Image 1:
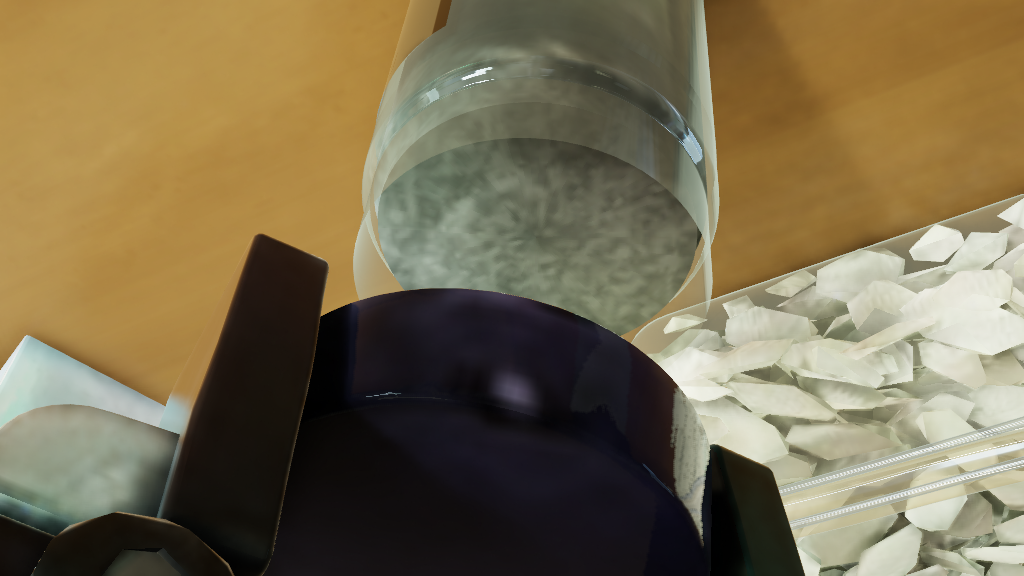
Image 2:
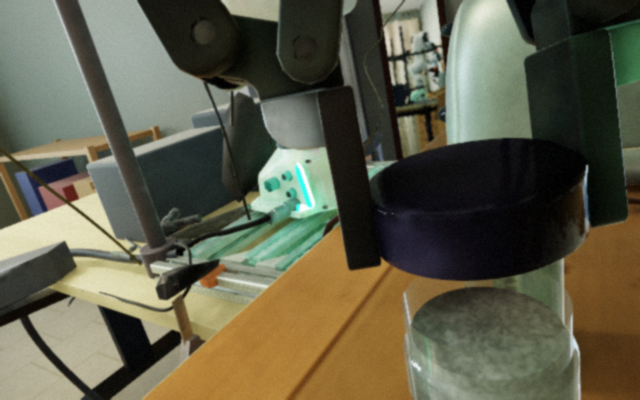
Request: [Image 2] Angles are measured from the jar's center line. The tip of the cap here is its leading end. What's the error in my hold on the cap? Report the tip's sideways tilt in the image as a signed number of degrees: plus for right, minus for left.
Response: 3°
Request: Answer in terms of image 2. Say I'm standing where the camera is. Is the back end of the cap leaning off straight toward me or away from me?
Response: Toward
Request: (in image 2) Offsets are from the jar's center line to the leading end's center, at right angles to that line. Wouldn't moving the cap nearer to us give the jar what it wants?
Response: No
